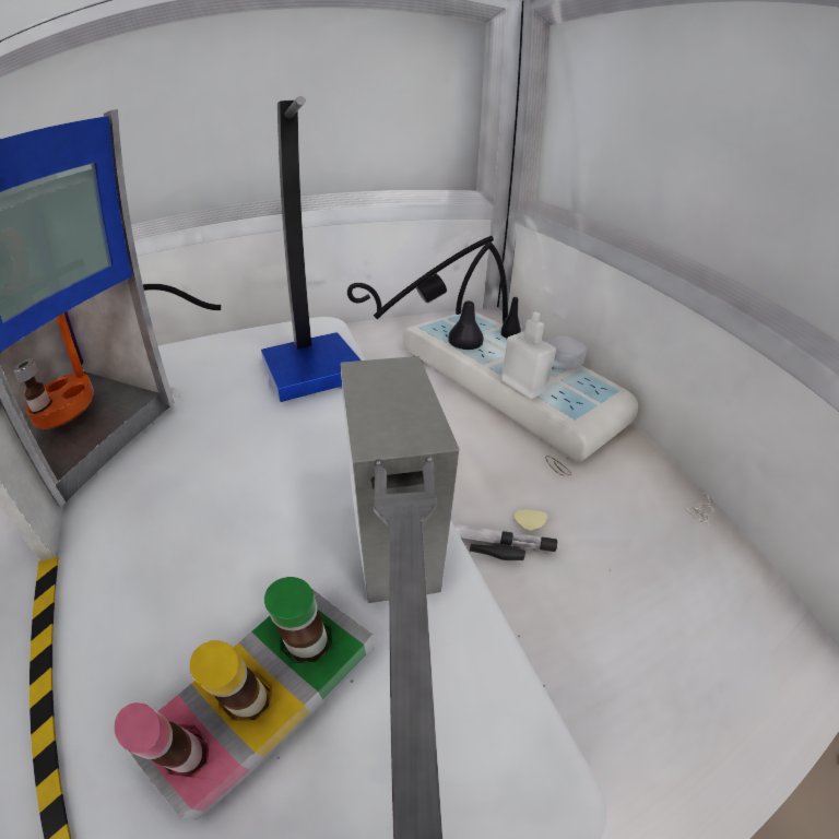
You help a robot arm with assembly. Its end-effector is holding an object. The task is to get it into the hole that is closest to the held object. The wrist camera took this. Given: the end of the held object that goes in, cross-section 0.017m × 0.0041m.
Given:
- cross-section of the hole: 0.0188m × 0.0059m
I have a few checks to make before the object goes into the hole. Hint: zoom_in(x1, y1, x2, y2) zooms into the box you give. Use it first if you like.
zoom_in(270, 320, 590, 640)
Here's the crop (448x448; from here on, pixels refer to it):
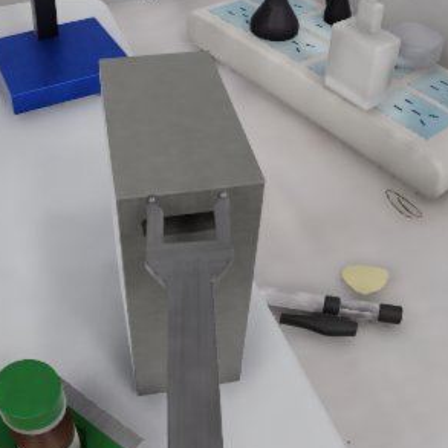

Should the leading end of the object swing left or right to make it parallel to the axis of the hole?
Left

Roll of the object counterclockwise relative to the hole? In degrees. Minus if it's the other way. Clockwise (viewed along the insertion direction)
5

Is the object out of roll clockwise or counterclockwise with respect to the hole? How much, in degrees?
Counterclockwise, 5°

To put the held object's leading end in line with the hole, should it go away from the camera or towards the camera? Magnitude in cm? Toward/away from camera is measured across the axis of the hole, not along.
Away, 1.04 cm

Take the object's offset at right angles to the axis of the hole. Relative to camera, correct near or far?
Far

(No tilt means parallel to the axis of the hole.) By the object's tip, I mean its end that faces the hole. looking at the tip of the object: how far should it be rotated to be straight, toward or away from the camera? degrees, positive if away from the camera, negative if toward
-2°

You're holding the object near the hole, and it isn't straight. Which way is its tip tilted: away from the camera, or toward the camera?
away
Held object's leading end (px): (187,194)
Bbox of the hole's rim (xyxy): [140, 210, 225, 236]
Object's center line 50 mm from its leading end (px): (194,417)
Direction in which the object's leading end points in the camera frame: [-0.04, -0.60, 0.80]
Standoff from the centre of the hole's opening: 0.24 cm
